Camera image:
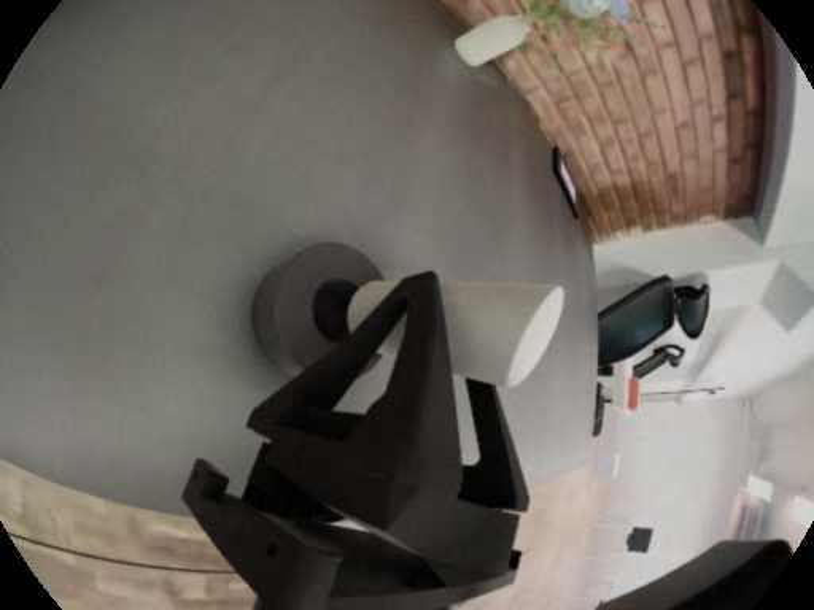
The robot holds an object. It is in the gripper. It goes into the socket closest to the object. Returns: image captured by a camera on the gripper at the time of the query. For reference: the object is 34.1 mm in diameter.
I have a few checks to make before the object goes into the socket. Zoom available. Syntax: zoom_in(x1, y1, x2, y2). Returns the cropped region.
zoom_in(280, 110, 620, 450)
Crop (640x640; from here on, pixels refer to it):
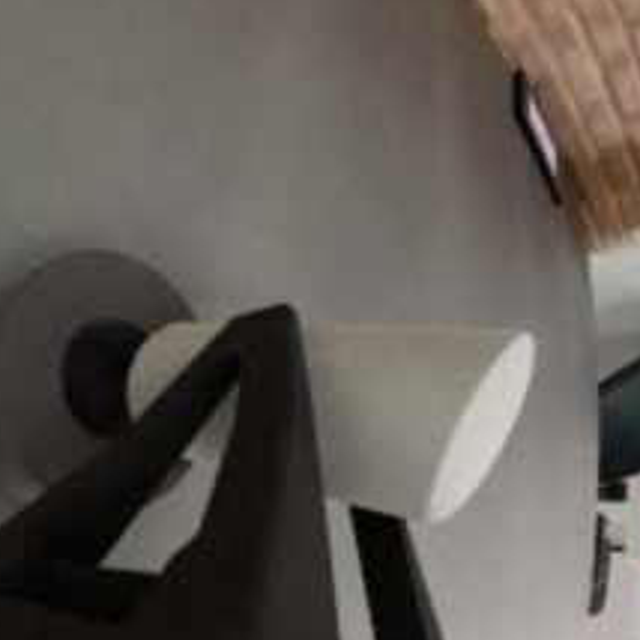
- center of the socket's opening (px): (116, 378)
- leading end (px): (180, 388)
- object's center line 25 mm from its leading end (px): (245, 397)
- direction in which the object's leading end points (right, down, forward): [-0.67, -0.06, 0.74]
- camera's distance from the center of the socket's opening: 16.8 cm
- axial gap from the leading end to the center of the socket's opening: 20 mm
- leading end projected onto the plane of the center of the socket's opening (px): (135, 394)
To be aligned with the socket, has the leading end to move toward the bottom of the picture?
no
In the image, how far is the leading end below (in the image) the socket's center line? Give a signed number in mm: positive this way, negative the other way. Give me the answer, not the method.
+5
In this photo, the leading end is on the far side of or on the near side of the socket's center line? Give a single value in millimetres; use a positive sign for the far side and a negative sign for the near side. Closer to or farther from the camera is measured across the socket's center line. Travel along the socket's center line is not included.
+6
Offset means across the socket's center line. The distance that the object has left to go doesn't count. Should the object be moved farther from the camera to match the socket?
No
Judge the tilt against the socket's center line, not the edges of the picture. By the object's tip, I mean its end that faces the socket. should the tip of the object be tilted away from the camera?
no
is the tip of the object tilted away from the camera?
yes
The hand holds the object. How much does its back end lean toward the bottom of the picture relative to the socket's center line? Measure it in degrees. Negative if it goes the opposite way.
+9.7
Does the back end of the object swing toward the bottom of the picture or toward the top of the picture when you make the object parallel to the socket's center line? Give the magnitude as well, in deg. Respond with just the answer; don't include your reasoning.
9.7° up
